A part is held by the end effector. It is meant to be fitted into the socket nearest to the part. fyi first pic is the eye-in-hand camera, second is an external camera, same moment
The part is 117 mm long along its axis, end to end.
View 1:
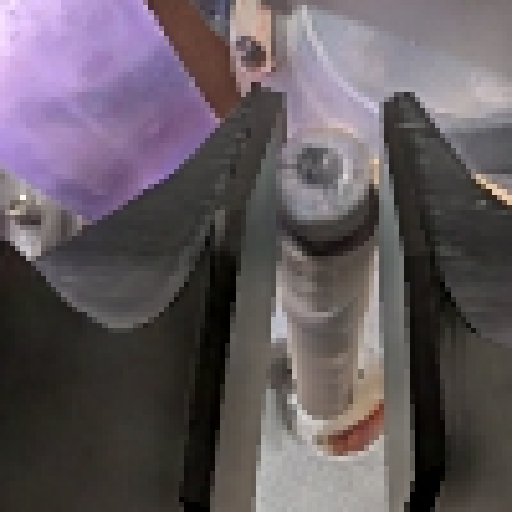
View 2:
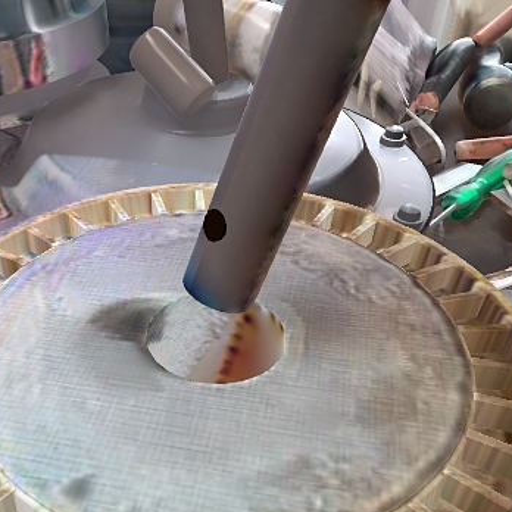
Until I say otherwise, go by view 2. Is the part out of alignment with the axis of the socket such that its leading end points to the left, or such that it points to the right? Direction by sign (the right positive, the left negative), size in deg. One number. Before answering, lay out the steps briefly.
Leading end at (217, 292)
30 mm back along its center line: (280, 138)
If it were straight, that would be at (223, 136)
The difference has a component of 58.9 px to the right
At about 6.36 px/mm, that's 58.9 / 6.36 = 9.3 mm
Its tail end leans asin(9.3 / 30) = 18° that way, so its leading end points to the left
=> -18
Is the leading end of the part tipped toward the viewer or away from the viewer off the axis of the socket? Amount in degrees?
Toward, 8°
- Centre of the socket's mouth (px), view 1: (340, 399)
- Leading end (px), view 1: (325, 390)
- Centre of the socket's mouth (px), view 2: (215, 335)
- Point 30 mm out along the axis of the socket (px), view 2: (220, 196)
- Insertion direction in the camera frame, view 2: [-0.01, 0.74, 0.67]
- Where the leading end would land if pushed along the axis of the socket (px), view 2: (216, 335)
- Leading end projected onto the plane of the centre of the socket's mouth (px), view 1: (340, 399)
